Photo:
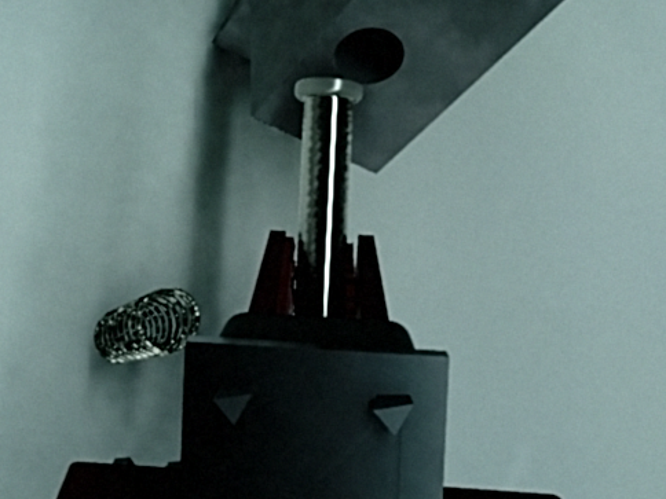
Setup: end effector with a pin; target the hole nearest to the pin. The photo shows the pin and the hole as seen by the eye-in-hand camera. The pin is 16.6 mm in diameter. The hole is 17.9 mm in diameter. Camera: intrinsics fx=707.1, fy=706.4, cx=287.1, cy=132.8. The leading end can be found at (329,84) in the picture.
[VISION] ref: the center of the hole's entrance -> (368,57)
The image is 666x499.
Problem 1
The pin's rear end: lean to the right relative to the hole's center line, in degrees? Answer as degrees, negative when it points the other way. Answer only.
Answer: -10.8
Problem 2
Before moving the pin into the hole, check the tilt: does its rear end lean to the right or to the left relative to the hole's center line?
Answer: left
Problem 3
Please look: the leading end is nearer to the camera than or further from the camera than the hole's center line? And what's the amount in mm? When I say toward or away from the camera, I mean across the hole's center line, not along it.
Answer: further, 0.5 mm
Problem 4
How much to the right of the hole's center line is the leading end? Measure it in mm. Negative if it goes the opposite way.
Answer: -10.7
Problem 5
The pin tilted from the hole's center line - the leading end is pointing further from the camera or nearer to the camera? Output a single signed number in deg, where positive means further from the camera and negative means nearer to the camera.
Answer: -36.0
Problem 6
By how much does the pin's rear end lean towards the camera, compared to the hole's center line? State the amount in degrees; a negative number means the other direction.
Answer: -36.0
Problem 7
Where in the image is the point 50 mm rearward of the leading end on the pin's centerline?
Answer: (320,290)
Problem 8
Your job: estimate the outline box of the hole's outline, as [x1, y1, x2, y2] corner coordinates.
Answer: [333, 28, 403, 84]
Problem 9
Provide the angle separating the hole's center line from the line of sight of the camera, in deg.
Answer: 38.6°
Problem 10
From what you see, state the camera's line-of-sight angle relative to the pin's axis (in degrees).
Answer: 76.8°
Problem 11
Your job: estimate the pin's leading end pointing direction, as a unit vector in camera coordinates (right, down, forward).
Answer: [0.05, -0.99, 0.16]
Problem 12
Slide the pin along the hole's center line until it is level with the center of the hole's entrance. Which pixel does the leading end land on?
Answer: (326,65)
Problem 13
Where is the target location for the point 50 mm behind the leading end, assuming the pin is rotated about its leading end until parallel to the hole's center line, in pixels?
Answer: (349,248)
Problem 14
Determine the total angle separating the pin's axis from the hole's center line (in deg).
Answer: 37.4°
